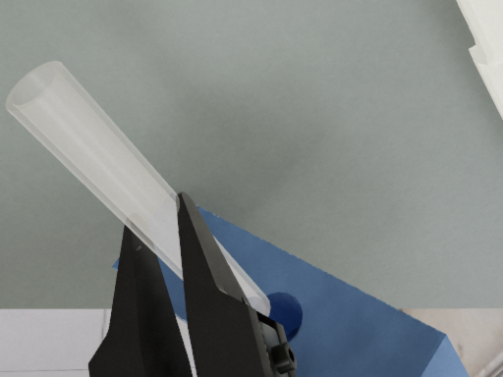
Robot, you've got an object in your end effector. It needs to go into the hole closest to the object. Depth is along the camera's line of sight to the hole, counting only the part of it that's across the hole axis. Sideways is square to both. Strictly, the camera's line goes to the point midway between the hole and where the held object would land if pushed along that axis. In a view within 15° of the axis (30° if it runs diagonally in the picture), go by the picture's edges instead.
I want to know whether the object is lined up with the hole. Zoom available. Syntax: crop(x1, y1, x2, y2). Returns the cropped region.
crop(190, 227, 340, 377)
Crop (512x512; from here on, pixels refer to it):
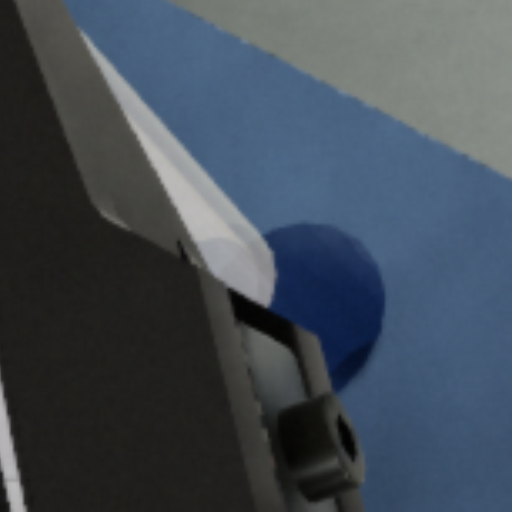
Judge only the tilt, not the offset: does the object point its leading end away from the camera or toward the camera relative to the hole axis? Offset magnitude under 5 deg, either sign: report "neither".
neither
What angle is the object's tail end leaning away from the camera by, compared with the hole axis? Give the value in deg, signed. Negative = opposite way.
3.0
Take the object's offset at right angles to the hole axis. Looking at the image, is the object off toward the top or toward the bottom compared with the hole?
It's off toward the bottom of the image.
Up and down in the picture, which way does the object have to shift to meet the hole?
Up
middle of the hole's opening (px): [290, 316]
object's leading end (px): [204, 291]
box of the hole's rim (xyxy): [198, 222, 383, 416]
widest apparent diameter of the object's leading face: 159 px
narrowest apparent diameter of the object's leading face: 121 px
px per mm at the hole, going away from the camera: 9.7
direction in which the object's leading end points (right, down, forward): [0.44, 0.61, 0.66]
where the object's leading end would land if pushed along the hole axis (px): [263, 347]
